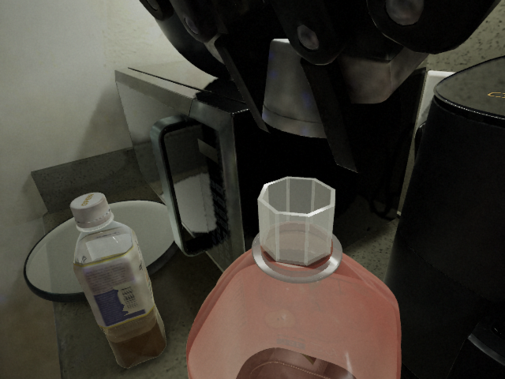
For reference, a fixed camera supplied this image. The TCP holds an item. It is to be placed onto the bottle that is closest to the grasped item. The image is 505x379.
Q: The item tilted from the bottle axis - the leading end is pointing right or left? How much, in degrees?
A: left, 7 deg

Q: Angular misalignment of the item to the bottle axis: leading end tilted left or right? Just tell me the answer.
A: left

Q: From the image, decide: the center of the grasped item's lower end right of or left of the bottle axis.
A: right

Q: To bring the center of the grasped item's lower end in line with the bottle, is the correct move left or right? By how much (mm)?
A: left, 3.6 mm

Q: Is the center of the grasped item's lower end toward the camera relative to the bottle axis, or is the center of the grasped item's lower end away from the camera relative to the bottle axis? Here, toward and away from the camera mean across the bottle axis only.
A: away

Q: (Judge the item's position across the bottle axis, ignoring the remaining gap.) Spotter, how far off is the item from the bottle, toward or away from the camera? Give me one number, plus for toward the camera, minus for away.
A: -9.6 mm
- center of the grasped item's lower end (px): [310, 122]
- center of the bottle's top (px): [296, 194]
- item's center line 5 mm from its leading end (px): [312, 106]
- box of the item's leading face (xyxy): [262, 109, 360, 139]
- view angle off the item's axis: 75 deg
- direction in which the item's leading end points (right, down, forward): [-0.07, 0.87, 0.48]
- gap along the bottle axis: 21.2 mm
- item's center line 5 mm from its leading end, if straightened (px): [310, 106]
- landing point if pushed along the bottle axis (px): [308, 180]
